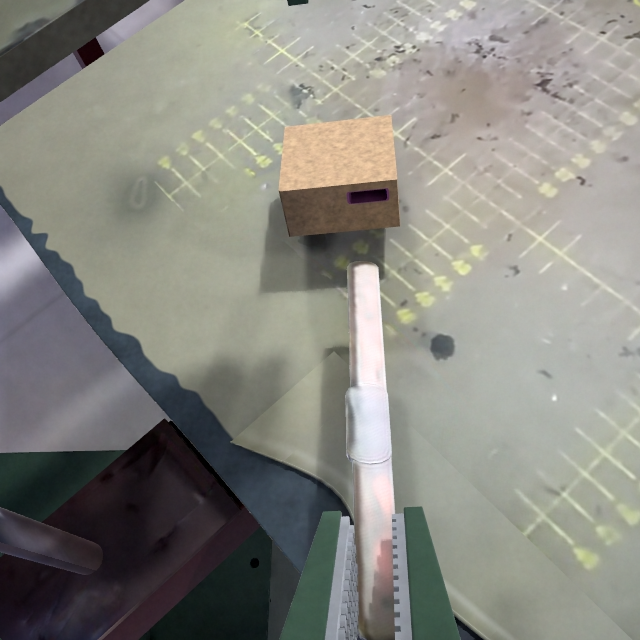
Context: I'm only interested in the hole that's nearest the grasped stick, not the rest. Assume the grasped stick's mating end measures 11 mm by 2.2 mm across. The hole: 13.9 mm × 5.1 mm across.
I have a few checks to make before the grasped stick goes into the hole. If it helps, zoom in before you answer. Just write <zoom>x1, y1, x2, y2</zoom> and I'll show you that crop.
<zoom>230, 150, 460, 380</zoom>
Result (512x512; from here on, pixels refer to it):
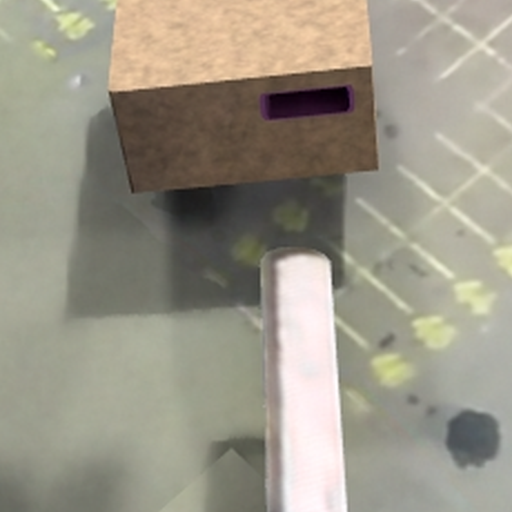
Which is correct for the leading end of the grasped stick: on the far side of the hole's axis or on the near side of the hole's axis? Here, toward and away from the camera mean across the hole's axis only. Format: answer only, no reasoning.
far side
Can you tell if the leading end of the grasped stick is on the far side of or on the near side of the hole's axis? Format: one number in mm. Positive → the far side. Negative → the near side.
10
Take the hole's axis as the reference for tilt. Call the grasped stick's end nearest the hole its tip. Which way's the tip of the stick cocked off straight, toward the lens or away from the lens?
Toward
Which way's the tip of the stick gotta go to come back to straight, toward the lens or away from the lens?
Away
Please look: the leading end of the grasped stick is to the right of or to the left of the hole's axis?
left
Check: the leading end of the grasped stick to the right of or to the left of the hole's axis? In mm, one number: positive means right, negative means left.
-3
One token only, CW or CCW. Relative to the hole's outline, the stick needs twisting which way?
CCW
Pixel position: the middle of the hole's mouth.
(307, 103)
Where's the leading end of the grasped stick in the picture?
(294, 250)
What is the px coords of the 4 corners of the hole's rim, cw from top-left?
(263, 95), (348, 86), (350, 111), (266, 119)
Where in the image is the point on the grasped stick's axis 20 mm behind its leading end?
(299, 345)
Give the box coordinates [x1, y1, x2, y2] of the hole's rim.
[263, 86, 350, 119]
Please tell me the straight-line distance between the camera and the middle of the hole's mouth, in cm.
25.2 cm
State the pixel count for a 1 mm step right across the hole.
6.1
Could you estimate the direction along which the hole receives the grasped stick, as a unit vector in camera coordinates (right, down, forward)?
[0.02, -0.74, 0.67]
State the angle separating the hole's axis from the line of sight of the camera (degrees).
38
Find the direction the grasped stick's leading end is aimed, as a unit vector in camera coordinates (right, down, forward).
[0.01, -0.77, 0.63]
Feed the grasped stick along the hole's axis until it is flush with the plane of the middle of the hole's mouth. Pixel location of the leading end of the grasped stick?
(291, 149)
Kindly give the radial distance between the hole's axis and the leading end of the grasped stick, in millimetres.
10
